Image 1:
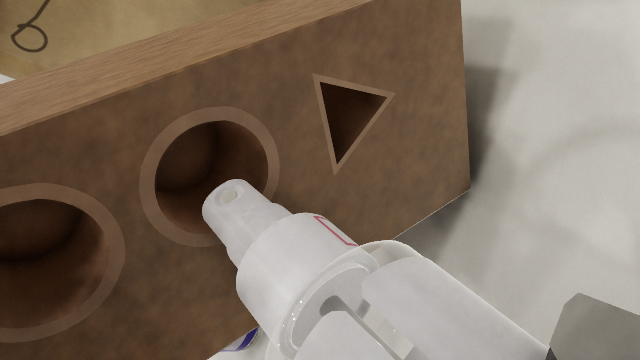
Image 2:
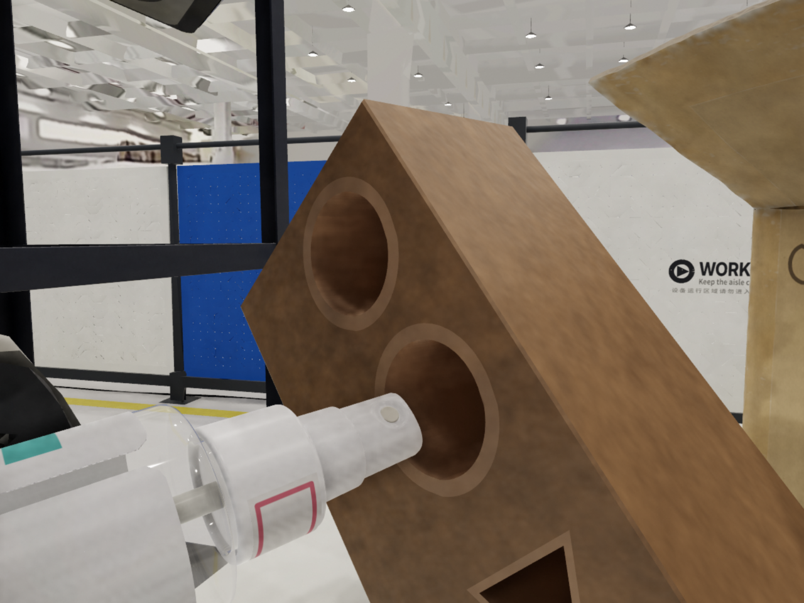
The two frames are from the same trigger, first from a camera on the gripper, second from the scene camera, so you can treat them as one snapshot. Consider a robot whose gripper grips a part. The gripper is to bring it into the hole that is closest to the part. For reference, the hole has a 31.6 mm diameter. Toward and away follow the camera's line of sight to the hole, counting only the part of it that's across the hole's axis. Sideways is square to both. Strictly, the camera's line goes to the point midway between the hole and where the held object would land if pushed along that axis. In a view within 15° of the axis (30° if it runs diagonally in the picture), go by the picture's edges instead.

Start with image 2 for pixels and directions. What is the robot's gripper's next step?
Swing the part's tail end 5.3° toward the top of the picture and 10.4° toward the viewer, pivoting on its leading end. Shift the part 5.1 mm toward the viewer. Then push it straight in.

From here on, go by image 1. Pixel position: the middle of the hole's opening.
[215, 179]

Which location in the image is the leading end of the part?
[226, 201]

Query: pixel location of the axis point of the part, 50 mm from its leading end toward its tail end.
[350, 327]

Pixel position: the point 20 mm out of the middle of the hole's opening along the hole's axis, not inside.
[249, 205]

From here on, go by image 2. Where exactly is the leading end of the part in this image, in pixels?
[404, 423]

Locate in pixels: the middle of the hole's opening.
[430, 409]

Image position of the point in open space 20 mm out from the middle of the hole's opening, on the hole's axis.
[361, 427]

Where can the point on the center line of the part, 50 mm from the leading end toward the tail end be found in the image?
[183, 508]

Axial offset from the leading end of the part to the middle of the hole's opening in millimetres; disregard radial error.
4.3 mm

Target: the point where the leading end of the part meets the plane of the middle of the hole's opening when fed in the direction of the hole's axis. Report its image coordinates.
[417, 419]

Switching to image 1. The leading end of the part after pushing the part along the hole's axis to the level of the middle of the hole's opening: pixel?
[220, 196]

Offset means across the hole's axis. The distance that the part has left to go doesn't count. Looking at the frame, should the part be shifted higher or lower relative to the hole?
Higher
